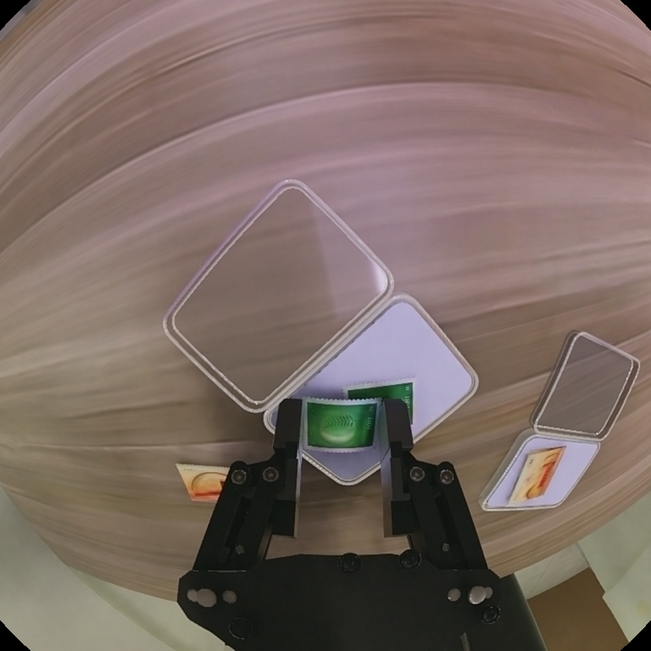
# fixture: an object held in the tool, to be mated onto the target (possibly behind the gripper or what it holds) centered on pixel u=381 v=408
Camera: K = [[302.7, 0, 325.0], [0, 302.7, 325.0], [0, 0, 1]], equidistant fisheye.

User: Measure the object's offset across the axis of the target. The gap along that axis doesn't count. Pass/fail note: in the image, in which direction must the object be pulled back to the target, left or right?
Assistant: Right
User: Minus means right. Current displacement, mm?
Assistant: 17.0 mm
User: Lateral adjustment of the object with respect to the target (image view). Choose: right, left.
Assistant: Right
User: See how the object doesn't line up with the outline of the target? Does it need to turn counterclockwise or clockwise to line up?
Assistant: counterclockwise
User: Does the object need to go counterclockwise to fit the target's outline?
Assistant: Yes
